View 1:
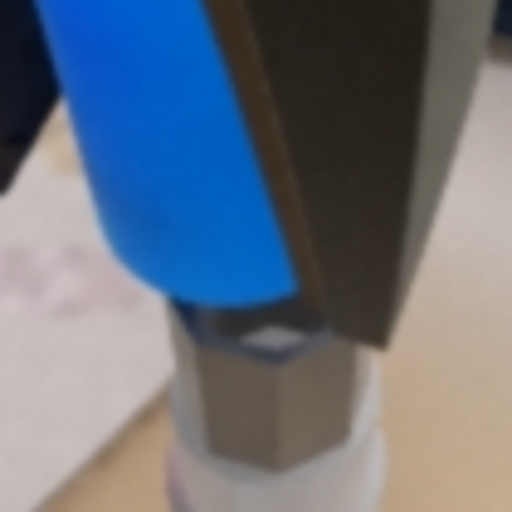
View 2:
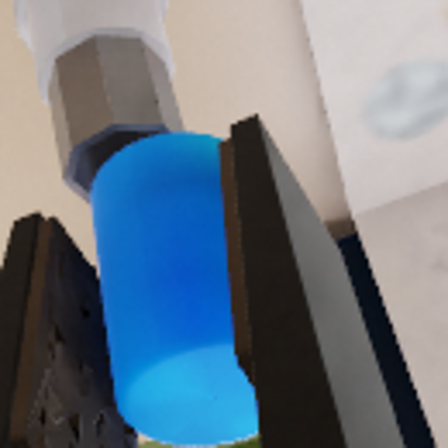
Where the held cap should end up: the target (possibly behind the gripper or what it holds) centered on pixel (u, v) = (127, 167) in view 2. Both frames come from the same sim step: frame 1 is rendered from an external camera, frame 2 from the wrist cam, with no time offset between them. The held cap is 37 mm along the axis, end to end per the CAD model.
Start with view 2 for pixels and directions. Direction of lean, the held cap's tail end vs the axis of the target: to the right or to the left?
left

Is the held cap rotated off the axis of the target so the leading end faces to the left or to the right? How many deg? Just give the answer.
3.0° right

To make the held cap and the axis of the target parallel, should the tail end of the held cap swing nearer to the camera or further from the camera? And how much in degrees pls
3.0° further

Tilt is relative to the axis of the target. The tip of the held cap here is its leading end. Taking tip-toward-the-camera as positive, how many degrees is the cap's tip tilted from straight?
-3.0 degrees

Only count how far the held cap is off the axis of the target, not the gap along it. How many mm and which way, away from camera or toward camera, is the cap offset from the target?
1.9 mm away from the camera.

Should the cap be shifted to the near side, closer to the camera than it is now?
Yes

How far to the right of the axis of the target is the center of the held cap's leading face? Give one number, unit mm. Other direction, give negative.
5.7

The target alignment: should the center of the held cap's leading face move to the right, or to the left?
left

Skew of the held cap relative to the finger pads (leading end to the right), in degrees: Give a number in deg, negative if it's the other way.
-0.1

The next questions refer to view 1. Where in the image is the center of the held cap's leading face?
[235, 188]

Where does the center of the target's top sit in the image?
[271, 272]

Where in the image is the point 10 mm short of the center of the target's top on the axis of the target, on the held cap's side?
[267, 191]

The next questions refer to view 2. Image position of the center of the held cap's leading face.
[174, 191]

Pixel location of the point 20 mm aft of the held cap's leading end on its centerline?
[194, 296]

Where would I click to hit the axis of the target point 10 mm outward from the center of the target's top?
[139, 218]

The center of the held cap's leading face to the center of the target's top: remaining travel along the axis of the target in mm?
5.0 mm

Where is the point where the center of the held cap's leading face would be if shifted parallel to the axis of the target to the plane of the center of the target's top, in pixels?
[167, 166]

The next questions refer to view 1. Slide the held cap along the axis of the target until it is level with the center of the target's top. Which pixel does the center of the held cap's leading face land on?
[238, 227]
